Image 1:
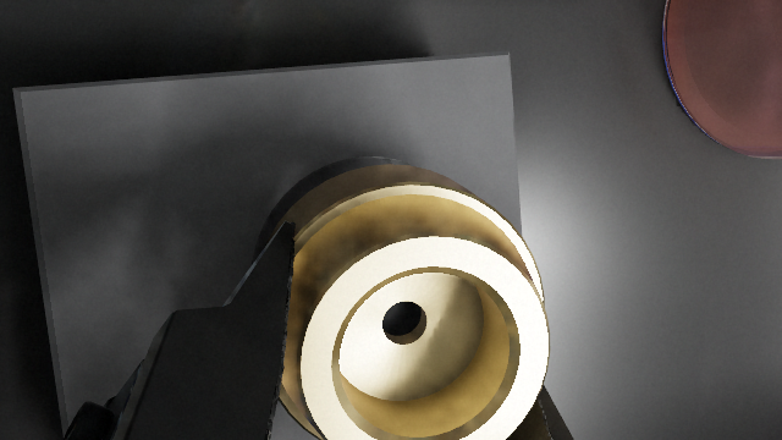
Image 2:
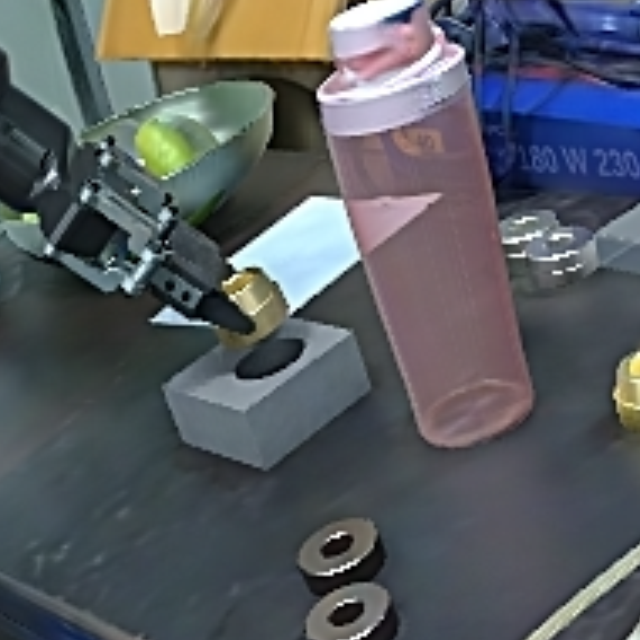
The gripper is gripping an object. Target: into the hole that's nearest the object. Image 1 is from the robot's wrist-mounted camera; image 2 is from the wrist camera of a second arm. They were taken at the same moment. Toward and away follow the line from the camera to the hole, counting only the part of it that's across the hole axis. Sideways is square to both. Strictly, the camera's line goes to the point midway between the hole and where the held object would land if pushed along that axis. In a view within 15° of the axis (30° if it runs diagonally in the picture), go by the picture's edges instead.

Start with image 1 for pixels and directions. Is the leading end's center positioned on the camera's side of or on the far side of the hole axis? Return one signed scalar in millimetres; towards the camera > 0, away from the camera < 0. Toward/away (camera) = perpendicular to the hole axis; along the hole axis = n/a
2.6
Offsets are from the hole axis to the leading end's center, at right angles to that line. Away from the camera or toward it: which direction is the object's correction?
Away from the camera.
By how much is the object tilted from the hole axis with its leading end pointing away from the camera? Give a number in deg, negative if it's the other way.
1.5
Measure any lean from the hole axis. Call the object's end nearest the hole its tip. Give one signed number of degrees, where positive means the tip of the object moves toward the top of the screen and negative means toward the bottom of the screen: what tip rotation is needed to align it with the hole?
-9.3
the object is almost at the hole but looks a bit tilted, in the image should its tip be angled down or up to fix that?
its tip should be angled down.
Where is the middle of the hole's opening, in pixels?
[369, 275]
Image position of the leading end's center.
[385, 293]
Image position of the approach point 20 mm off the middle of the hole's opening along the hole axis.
[406, 296]
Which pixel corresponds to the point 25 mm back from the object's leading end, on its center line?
[424, 354]
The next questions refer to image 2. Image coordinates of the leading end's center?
[257, 327]
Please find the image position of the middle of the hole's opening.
[269, 358]
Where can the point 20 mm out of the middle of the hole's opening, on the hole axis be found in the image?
[258, 325]
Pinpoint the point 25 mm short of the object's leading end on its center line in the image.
[235, 287]
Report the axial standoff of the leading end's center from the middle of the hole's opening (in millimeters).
18.4 mm
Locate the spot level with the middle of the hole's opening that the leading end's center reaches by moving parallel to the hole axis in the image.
[267, 357]
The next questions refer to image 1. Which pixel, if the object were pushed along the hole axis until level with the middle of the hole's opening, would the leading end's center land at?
[354, 274]
